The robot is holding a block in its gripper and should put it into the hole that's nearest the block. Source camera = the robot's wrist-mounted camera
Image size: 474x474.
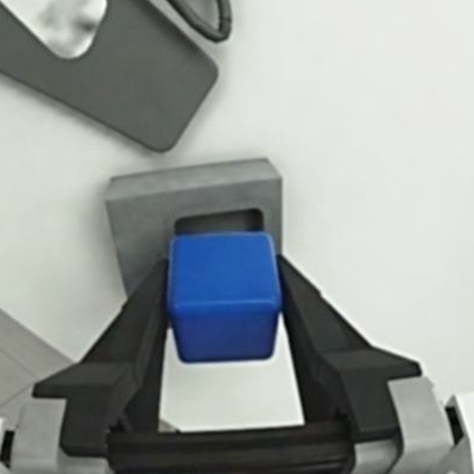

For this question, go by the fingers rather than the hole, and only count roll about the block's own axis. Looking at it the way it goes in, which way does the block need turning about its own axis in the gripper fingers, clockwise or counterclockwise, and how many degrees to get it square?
2° counterclockwise
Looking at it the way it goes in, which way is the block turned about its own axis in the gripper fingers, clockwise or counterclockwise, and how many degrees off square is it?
2° clockwise
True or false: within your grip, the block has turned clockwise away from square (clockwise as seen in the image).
True
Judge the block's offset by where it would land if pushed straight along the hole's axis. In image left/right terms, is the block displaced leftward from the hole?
Yes
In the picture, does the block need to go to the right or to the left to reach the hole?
It needs to go to the right.
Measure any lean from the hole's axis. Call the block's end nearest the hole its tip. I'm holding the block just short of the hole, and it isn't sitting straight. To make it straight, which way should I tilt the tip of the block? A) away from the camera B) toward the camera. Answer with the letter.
A
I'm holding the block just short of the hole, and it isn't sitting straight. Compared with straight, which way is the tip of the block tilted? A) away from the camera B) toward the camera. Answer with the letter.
B
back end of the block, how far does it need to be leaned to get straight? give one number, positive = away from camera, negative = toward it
-14°
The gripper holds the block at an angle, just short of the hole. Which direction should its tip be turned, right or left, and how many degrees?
Left, 9 degrees
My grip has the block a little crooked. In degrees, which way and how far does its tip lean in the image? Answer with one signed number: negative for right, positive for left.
-9°
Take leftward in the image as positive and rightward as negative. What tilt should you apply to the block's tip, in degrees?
9°
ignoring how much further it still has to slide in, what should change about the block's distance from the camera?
make it farther
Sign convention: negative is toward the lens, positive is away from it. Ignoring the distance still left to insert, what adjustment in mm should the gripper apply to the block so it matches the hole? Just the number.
4.7
